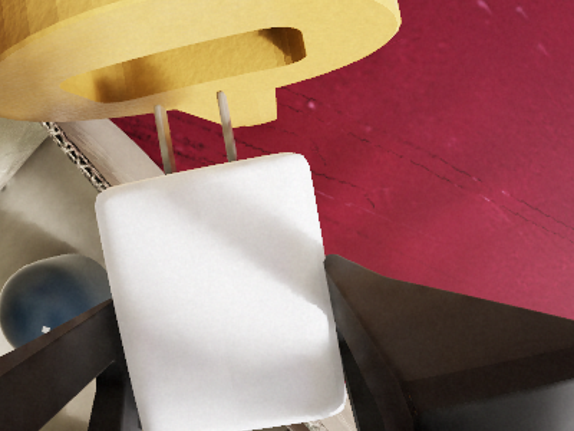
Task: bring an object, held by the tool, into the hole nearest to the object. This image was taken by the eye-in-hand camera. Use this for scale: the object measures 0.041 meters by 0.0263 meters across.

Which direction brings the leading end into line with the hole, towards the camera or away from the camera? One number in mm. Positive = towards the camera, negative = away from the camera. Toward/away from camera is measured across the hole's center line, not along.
2.4

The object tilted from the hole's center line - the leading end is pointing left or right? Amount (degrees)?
Right, 0.1°

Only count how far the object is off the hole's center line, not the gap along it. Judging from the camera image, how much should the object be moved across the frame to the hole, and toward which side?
0.7 mm toward the right

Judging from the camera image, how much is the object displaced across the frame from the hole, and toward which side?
0.7 mm toward the left

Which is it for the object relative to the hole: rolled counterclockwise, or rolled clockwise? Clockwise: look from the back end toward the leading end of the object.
Clockwise

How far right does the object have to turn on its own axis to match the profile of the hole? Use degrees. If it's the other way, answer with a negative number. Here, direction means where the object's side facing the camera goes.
-3.8

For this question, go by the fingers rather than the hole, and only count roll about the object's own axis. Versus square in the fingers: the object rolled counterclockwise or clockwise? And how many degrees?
Clockwise, 0.8°

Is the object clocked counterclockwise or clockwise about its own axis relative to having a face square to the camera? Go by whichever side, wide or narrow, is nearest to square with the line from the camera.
Counterclockwise

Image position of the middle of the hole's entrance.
(188, 68)

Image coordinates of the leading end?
(189, 99)

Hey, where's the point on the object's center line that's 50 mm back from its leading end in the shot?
(234, 344)

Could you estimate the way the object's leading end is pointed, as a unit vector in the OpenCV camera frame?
[-0.17, -0.97, -0.16]

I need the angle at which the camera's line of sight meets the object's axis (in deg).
78.3°

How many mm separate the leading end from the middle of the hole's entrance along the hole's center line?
5.8 mm

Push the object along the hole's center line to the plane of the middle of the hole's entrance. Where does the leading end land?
(185, 71)
